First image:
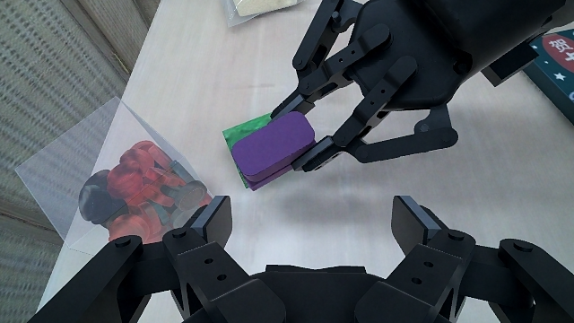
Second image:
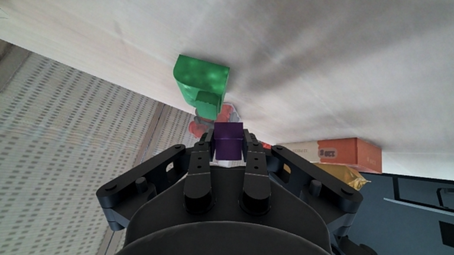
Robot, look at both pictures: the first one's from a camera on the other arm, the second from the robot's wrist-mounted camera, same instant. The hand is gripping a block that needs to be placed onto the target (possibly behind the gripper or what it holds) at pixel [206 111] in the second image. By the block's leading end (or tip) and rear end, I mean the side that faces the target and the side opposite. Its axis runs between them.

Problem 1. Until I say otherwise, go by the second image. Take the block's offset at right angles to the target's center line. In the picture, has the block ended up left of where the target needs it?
No
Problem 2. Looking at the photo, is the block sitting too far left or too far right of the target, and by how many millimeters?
Too far right, 33 mm
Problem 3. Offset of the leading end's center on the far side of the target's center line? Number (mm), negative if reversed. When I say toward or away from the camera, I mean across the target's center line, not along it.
-6
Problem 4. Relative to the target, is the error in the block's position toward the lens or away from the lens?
Toward the lens
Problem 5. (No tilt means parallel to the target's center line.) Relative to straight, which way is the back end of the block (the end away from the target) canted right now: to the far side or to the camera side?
Far side
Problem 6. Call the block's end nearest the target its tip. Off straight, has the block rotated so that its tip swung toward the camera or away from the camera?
Toward the camera
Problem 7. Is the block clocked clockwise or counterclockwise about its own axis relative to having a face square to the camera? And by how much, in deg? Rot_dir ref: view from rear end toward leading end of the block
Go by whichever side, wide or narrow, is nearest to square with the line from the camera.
0°
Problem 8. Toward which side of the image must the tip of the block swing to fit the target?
Right
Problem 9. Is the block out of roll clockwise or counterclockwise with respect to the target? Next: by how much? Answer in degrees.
Counterclockwise, 5°
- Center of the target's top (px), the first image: (261, 139)
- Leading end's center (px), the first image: (277, 157)
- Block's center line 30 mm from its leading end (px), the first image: (274, 146)
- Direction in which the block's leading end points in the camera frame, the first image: [0.04, 0.26, 0.97]
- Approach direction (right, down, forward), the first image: [0.06, 0.49, 0.87]
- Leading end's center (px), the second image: (228, 127)
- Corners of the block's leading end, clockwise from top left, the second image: (214, 122), (243, 122), (238, 130), (218, 130)
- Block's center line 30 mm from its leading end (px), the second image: (228, 151)
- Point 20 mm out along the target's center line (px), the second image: (202, 126)
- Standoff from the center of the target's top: 14 mm
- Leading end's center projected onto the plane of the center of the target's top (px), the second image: (231, 117)
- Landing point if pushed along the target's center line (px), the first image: (278, 165)
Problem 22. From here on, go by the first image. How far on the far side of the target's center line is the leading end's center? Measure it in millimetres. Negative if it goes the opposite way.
-31
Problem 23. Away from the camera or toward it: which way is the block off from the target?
toward
